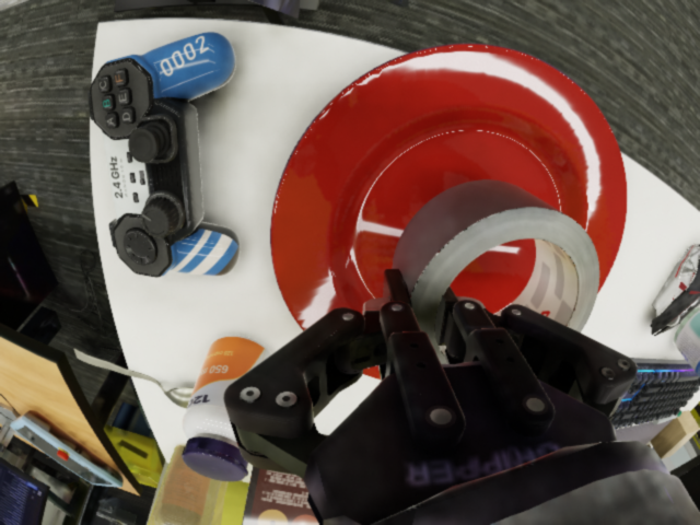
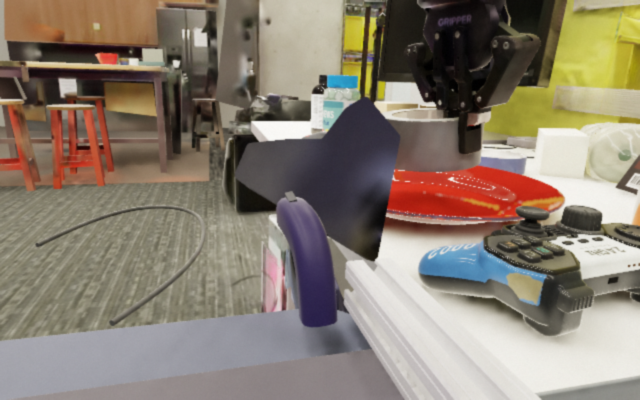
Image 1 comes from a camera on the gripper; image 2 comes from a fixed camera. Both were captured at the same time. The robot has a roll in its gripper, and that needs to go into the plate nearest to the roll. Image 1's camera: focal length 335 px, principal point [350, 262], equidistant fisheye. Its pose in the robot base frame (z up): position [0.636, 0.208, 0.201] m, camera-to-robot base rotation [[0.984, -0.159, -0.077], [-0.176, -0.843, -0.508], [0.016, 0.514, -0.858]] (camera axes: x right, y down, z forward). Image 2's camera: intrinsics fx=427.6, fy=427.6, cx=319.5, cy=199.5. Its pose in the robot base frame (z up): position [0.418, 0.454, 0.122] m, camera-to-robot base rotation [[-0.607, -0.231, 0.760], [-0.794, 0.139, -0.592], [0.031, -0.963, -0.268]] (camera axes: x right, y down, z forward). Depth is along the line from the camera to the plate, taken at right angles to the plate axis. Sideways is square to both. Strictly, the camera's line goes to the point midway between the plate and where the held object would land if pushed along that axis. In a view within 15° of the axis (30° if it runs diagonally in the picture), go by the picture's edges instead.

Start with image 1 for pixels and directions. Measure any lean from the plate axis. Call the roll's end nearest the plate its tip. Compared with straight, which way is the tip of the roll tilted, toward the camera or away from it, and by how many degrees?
Away from the camera, 4°
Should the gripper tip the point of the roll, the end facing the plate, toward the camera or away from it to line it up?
Toward the camera
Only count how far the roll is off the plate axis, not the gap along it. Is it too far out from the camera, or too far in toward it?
Too far in toward the camera, 11 mm.
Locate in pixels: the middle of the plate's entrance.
[473, 259]
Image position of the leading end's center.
[479, 267]
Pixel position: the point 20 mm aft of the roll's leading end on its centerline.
[492, 284]
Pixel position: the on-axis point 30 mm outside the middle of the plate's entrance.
[489, 285]
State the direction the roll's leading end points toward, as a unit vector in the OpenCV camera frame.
[-0.01, -0.44, 0.90]
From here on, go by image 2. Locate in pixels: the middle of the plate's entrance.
[428, 180]
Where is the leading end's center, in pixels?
[427, 159]
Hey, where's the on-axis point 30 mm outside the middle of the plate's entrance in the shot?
[431, 152]
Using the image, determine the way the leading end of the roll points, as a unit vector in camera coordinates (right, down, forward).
[0.05, 0.95, 0.31]
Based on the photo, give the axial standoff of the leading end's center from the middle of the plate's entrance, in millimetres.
24
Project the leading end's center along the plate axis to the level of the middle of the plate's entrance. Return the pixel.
[425, 182]
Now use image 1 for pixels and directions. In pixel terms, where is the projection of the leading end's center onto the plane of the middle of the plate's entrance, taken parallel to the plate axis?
[467, 247]
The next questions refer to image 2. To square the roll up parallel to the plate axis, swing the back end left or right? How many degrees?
4° right
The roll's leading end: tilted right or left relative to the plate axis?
Right
